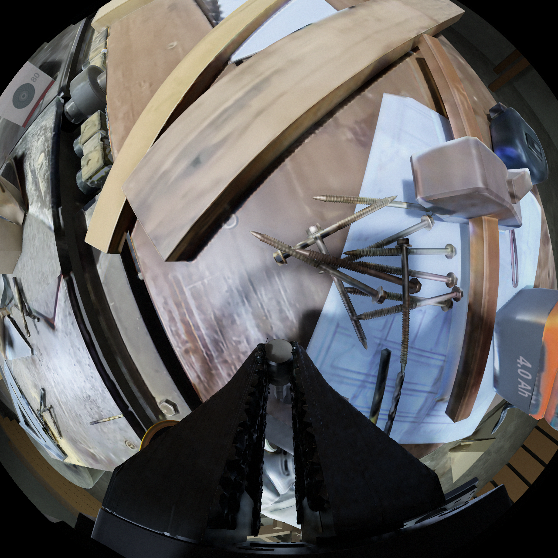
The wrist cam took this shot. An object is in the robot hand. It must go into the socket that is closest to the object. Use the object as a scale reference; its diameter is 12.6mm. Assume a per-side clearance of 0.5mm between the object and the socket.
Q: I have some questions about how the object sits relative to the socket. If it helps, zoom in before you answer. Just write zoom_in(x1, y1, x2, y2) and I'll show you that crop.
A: zoom_in(200, 300, 330, 430)
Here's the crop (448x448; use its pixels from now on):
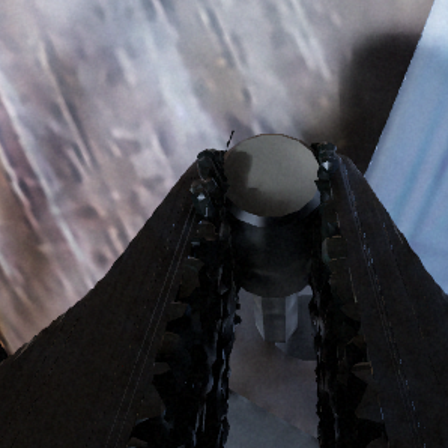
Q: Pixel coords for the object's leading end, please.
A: (276,327)
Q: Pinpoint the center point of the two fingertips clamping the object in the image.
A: (273,187)
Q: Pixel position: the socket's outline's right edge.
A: (353,326)
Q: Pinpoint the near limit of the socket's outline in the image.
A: (311,361)
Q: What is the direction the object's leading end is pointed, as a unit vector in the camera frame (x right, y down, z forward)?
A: [0.02, 0.77, 0.64]
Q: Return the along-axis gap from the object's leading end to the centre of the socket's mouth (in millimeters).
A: 3 mm
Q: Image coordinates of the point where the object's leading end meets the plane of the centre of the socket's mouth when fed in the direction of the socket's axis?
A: (276,336)
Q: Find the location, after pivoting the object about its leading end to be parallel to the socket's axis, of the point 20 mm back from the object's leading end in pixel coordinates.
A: (275,251)
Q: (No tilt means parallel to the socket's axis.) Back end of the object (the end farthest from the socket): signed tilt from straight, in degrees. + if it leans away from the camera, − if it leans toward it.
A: -12°
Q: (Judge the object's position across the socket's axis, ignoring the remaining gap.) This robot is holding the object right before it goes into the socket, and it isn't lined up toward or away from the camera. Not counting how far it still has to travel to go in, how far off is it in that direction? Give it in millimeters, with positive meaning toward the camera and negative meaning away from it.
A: +2 mm
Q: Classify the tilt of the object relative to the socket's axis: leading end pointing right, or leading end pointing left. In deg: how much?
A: 0 degrees
